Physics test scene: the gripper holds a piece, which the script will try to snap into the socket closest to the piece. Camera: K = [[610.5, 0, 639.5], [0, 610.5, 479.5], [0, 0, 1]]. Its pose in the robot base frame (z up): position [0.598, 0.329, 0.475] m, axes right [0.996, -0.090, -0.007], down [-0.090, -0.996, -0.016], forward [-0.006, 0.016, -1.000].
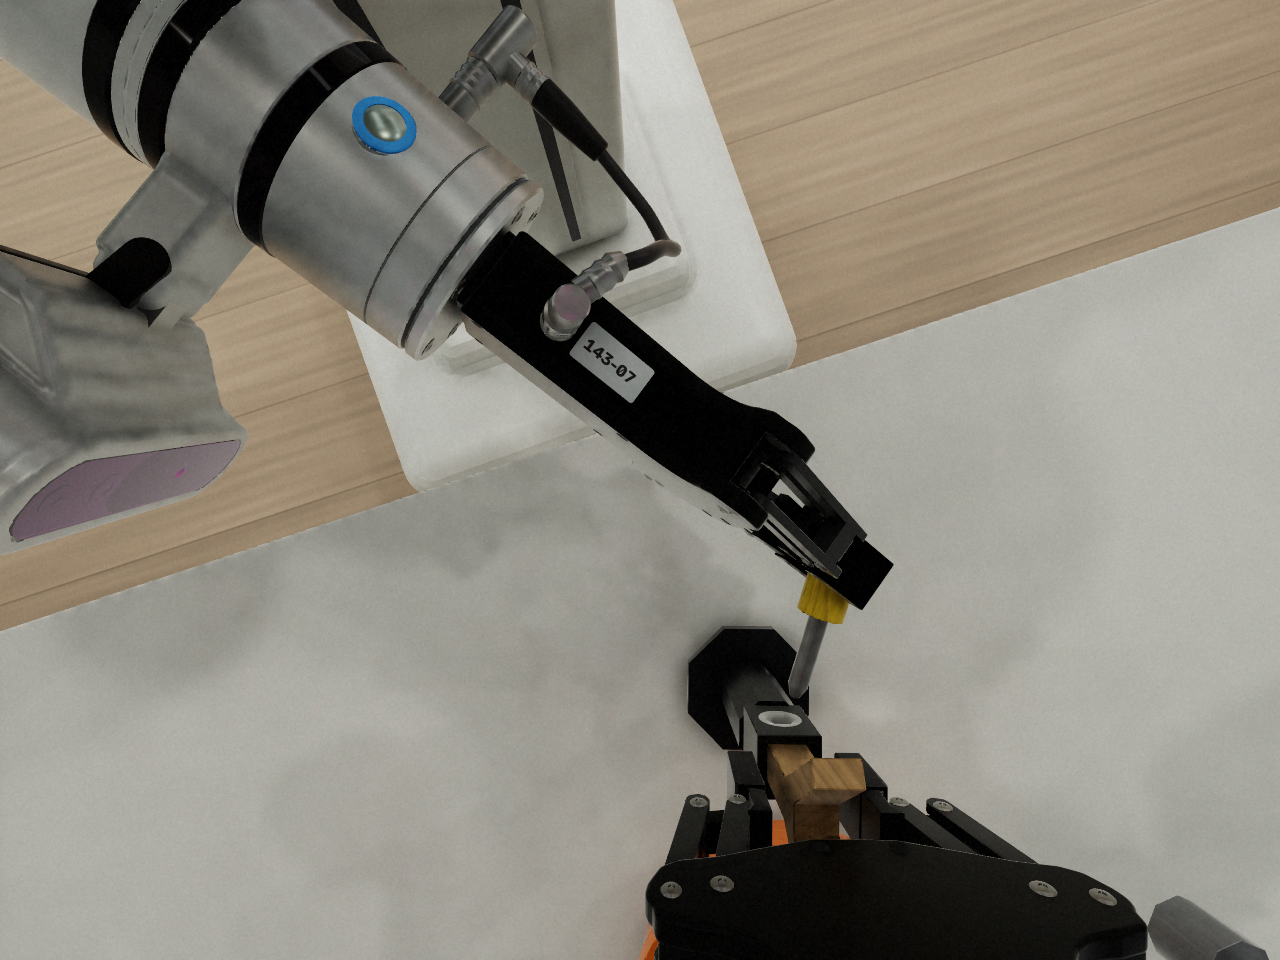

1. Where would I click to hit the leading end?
(794, 696)
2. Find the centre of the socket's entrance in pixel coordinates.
(779, 718)
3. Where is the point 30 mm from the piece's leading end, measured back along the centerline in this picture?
(821, 610)
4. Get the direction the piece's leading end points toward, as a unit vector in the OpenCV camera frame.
[-0.29, 0.96, 0.04]
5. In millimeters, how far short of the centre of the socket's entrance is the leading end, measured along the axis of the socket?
7.6 mm
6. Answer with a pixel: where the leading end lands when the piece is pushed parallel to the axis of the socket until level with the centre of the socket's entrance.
(793, 720)
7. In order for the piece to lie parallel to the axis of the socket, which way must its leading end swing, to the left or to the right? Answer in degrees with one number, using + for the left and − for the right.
-16
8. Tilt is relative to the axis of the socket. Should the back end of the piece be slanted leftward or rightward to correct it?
It should be slanted leftward.
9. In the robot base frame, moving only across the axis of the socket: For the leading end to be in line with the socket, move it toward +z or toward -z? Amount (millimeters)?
-z, 1.2 mm
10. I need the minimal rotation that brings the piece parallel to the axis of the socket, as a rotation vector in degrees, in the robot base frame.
[-3, 0, 16]
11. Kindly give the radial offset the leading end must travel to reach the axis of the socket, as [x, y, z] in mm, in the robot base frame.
[-4.3, 0.4, -1.2]
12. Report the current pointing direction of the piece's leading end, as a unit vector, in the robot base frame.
[-0.37, -0.93, -0.05]
